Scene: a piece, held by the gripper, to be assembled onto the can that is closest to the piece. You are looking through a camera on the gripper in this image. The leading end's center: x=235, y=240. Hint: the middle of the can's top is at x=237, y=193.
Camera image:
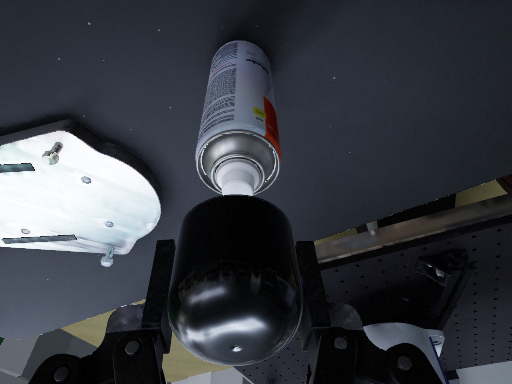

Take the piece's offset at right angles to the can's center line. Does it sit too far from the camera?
No.

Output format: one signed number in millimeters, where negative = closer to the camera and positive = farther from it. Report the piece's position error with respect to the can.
-5.6

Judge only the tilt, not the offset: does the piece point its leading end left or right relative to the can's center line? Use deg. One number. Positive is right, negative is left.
-1.0

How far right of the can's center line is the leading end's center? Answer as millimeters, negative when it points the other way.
-0.4

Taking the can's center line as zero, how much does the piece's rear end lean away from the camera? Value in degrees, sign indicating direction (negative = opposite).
-6.2

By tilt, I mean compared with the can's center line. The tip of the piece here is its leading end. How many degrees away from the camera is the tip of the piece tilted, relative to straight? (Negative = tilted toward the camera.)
6.2°

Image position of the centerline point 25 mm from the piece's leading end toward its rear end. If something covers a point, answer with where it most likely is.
x=235, y=283

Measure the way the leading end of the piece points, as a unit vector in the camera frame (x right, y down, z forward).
[-0.05, -0.59, 0.81]

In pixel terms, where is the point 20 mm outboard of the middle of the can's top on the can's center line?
x=237, y=219

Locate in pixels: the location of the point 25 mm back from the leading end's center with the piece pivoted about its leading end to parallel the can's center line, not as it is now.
x=234, y=287

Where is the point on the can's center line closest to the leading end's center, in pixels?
x=236, y=247

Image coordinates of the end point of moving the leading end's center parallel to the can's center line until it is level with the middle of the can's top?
x=237, y=185
